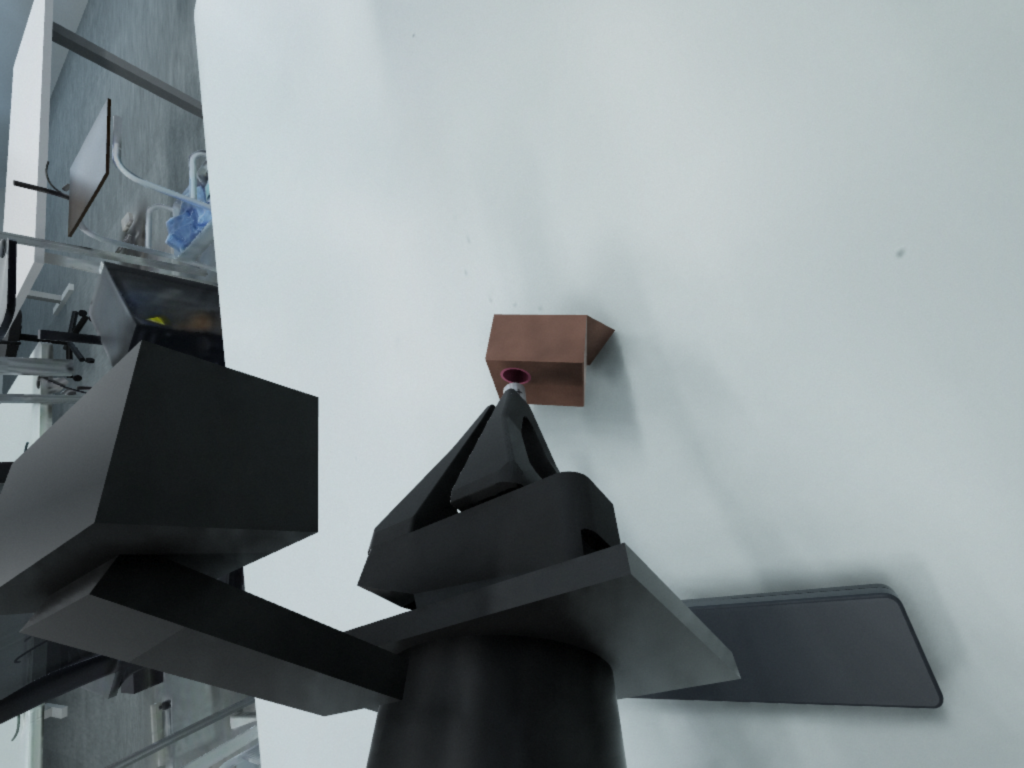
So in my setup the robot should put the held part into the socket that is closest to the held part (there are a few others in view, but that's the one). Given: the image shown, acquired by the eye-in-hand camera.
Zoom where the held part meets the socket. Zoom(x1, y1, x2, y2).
zoom(460, 320, 560, 420)
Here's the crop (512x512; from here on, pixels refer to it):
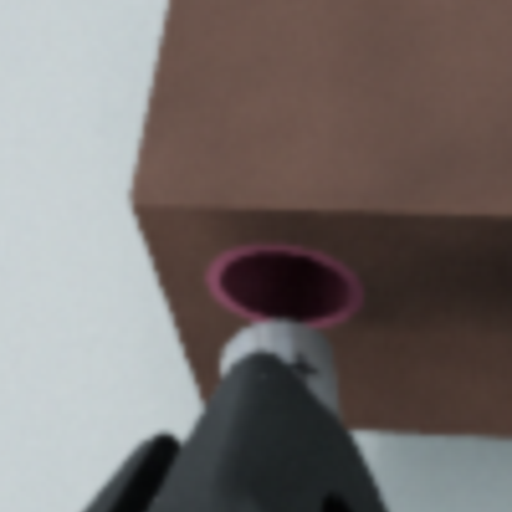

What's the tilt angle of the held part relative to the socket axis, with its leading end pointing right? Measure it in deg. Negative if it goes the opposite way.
-10

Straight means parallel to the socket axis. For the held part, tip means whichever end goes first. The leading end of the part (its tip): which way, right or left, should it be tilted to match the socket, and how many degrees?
Right, 10°

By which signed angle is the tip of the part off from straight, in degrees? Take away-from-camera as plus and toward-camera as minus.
+14°

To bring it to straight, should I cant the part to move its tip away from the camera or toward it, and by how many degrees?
Tip toward the camera, 14°
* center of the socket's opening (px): [285, 287]
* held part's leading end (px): [276, 349]
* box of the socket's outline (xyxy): [220, 252, 350, 321]
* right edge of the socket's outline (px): [350, 297]
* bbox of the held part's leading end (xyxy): [221, 311, 331, 386]
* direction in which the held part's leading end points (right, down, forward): [-0.07, -0.73, 0.68]
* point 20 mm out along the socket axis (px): [256, 476]
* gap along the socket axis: 7 mm
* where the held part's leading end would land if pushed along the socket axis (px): [286, 286]
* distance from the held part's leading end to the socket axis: 0 mm
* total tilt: 17 degrees
